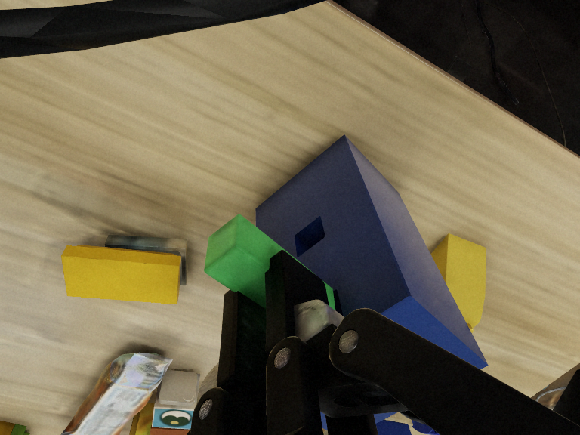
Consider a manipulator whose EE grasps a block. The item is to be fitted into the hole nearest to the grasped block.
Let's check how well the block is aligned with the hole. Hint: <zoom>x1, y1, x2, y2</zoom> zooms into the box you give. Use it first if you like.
<zoom>220, 210, 410, 400</zoom>
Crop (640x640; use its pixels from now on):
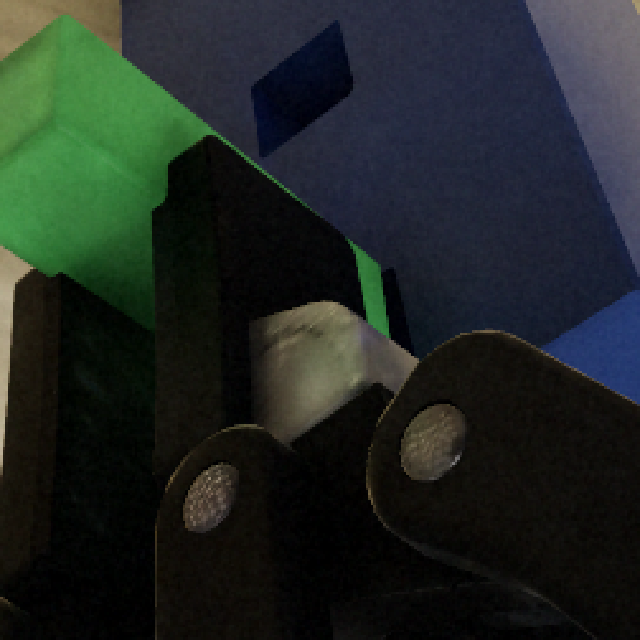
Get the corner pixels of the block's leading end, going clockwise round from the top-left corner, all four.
[279, 326], [386, 263], [400, 378], [285, 441]
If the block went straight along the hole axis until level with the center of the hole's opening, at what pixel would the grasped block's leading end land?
[349, 360]
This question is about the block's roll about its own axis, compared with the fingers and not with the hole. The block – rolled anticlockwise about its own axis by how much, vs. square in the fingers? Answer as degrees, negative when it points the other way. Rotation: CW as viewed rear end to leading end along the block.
-5
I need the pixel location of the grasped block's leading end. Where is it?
[336, 350]
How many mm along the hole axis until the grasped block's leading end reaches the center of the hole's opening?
2.2 mm
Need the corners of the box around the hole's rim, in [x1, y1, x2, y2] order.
[283, 264, 420, 456]
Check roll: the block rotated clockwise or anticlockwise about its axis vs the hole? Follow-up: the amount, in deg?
5° clockwise
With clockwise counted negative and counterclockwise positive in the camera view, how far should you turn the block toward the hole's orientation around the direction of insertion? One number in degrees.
+5°
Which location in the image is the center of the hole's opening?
[347, 358]
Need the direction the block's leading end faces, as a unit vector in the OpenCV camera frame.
[0.67, 0.57, 0.47]
